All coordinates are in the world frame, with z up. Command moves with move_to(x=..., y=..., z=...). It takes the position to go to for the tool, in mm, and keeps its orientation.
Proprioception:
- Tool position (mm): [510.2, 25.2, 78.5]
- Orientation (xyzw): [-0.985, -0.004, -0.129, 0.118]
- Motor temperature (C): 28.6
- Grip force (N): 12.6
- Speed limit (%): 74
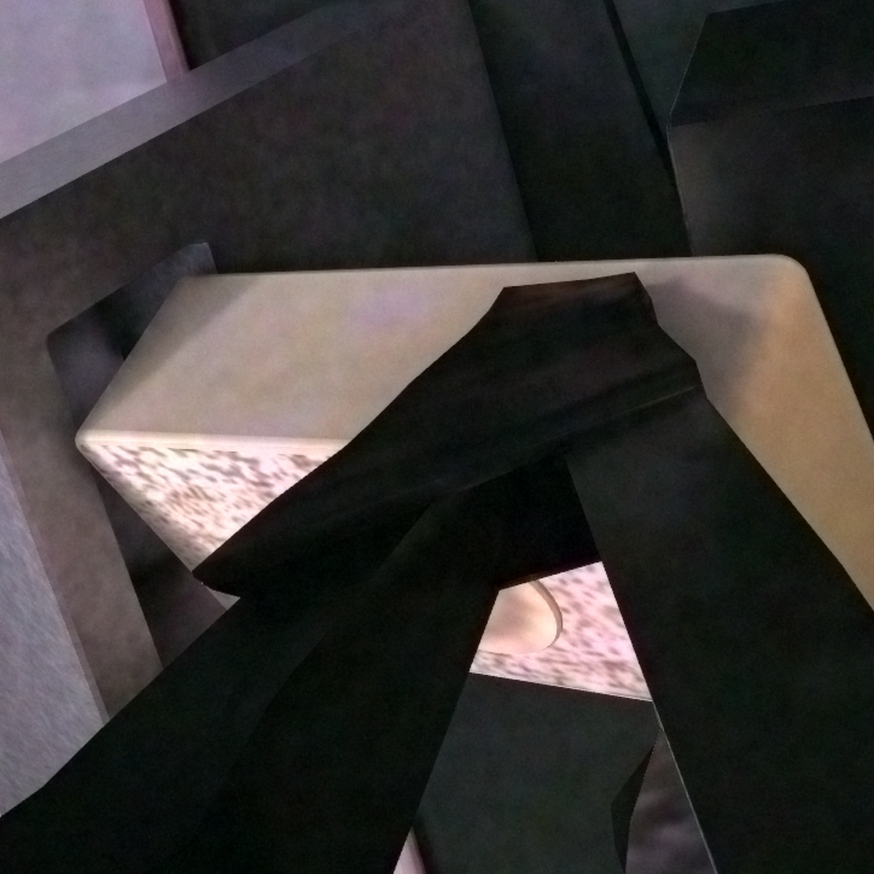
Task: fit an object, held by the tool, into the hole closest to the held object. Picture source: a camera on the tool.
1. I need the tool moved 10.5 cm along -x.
move_to(x=405.2, y=25.2, z=78.5)
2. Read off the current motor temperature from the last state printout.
28.6 C
